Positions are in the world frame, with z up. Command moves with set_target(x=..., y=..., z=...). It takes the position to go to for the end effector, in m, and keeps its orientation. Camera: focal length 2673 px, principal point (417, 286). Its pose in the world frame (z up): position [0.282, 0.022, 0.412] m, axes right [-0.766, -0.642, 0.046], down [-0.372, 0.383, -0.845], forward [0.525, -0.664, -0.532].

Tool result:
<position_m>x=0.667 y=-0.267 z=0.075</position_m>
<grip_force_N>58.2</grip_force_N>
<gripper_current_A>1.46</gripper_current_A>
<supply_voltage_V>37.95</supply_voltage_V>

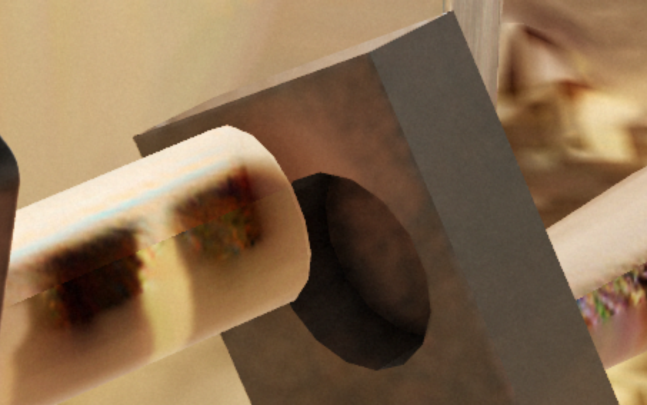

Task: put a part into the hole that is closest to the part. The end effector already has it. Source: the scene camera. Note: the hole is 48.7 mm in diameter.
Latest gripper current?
1.46 A

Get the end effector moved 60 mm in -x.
set_target(x=0.607, y=-0.267, z=0.075)
